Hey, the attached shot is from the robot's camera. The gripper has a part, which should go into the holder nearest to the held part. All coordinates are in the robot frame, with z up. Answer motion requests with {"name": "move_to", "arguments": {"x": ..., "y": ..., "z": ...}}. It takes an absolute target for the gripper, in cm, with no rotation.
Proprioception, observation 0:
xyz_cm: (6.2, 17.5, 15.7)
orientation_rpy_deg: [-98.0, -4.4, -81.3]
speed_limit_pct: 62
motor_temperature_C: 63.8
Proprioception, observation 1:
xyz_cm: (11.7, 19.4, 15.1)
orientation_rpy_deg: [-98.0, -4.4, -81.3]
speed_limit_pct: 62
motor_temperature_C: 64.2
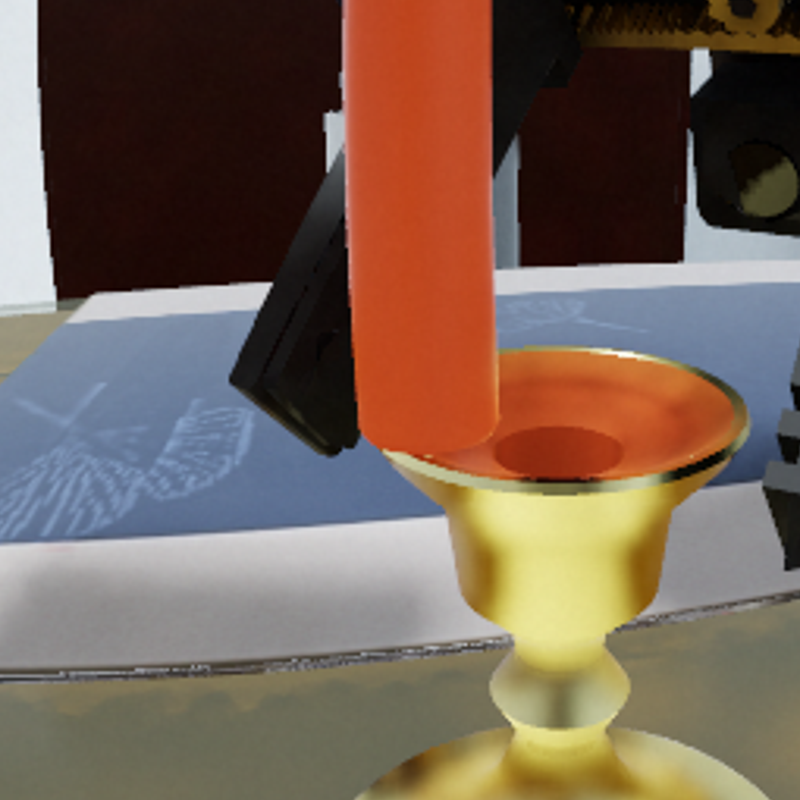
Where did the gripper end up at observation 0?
(6.2, 17.5, 15.7)
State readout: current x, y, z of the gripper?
(11.7, 19.4, 15.1)
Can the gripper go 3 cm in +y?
{"name": "move_to", "arguments": {"x": 11.7, "y": 22.4, "z": 15.1}}
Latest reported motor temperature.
64.2 C
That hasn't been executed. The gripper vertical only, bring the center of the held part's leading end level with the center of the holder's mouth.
{"name": "move_to", "arguments": {"x": 11.7, "y": 19.4, "z": 15.0}}
